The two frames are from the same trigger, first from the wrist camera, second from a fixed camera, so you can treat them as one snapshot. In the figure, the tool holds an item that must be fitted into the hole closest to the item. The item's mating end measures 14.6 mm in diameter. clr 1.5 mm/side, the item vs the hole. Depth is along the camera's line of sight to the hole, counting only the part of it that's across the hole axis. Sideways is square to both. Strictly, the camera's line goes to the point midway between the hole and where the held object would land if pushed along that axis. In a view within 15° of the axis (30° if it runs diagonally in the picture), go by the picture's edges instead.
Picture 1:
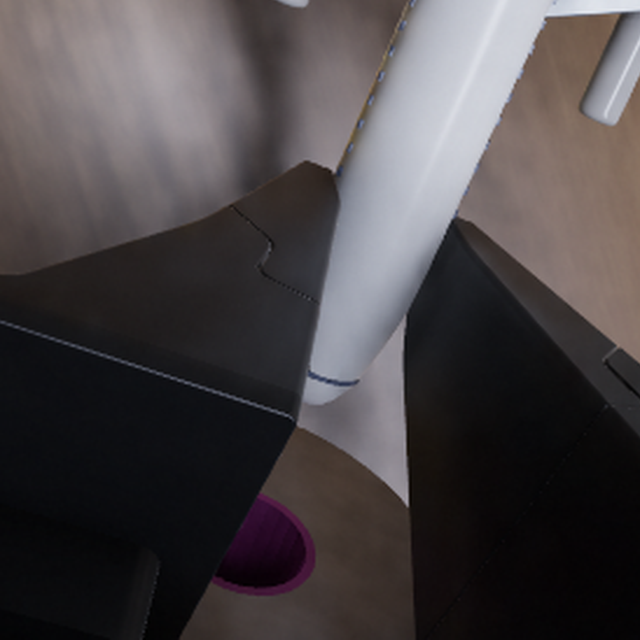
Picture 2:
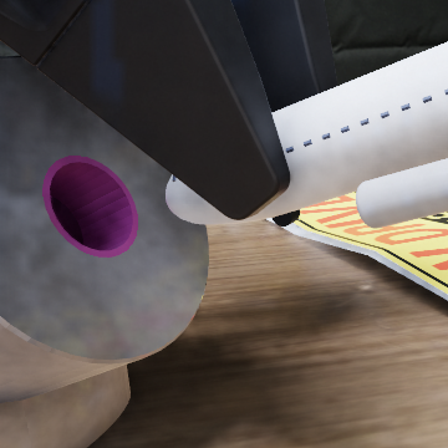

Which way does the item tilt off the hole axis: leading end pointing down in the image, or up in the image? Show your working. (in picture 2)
Leading end at [172, 202]
50 mm back along its center line: [428, 114]
If it were straight, that would be at [420, 82]
The difference has a component of 32.2 px down in the image
At about 7.11 px/mm, that's 32.2 / 7.11 = 4.5 mm
Its back end leans asin(4.5 / 50) = 5° that way, so its leading end points up in the image
So: Up
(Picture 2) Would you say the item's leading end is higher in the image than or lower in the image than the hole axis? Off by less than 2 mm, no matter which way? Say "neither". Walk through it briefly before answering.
Leading end at [172, 202], hole at [93, 206]
Gap along the axis ≈ 18.7 mm
Pushed straight in, it lands at [101, 236]
Its miss has a component of 30.8 px down in the image
Scale that way ≈ 5.52 px/mm
Offset = 30.8 / 5.52 = 5.6 mm
So: Lower
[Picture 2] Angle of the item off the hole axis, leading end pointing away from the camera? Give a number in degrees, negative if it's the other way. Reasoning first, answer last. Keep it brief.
If it were straight, the item would be seen about 50° from end-on
It's seen about 48° from end-on
Its back end leans 50 - 48 = 2° towards the camera, so its leading end points away from the camera
So: 2
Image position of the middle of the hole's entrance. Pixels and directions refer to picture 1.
[242, 537]
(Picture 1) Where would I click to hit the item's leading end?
[302, 401]
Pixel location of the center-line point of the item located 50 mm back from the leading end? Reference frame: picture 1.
[453, 47]
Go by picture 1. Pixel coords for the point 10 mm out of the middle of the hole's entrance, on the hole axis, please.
[267, 477]
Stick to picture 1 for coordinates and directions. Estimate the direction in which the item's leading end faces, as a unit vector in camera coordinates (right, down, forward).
[-0.38, 0.89, 0.24]
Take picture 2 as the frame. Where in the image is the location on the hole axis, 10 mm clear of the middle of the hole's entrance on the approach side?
[130, 187]
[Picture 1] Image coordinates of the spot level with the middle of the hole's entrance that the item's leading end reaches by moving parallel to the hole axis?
[256, 511]
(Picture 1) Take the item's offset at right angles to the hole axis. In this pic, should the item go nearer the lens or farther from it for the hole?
Nearer
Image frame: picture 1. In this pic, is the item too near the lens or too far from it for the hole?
Too far
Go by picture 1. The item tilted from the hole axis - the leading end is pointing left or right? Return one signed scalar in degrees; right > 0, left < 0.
-1
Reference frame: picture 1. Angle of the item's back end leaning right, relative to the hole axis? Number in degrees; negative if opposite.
1
